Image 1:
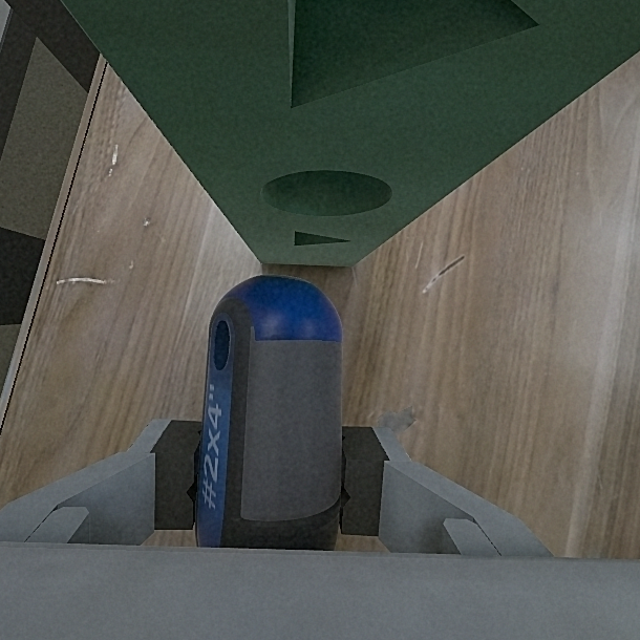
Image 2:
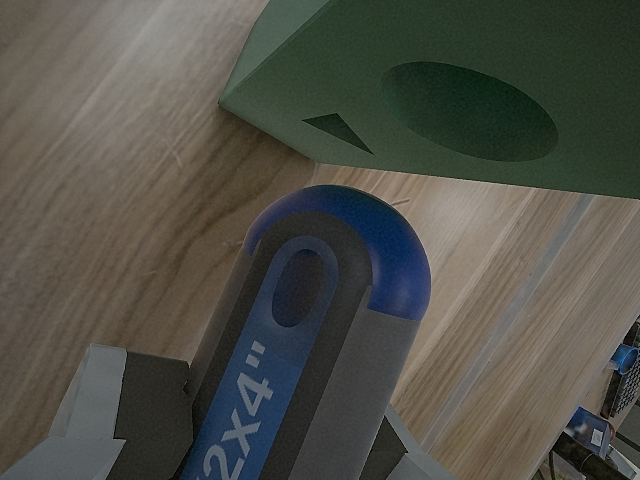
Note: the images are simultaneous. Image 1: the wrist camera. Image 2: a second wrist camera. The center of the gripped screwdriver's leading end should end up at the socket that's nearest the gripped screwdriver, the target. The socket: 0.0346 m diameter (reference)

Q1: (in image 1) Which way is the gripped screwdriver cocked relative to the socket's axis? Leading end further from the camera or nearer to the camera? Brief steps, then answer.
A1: If it were straight, the gripped screwdriver would be seen about 85° from end-on
It's seen about 78° from end-on
Its back end leans 85 - 78 = 7° nearer to the camera, so its leading end points further from the camera
=> Further
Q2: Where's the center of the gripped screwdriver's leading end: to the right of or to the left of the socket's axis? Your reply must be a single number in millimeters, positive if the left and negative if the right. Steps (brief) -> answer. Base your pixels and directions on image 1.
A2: Leading end at (278, 278), socket at (324, 197)
Gap along the axis ≈ 22.3 mm
Pushed straight in, it lands at (282, 195)
Its miss has a component of 42.5 px to the left
Scale that way ≈ 3.72 px/mm
Offset = 42.5 / 3.72 = 11.4 mm
=> +11.4
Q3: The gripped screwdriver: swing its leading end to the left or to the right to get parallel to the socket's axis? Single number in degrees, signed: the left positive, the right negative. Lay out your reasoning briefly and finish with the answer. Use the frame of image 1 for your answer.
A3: Leading end at (278, 278)
50 mm back along its center line: (269, 484)
If it were straight, that would be at (269, 473)
The difference has a component of 1.9 px to the right
At about 4.06 px/mm, that's 1.9 / 4.06 = 0.5 mm
Its back end leans asin(0.5 / 50) = 1° that way, so its leading end points to the left
=> -1
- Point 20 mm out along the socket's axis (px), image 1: (322, 271)
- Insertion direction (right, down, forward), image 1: [0.04, -1.00, 0.06]
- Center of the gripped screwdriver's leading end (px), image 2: (364, 198)
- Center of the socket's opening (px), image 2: (458, 119)
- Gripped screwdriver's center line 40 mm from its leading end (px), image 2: (278, 405)
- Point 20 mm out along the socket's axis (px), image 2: (411, 212)
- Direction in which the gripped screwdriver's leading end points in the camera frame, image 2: [0.39, -0.92, 0.04]
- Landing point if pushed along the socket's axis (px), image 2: (420, 85)
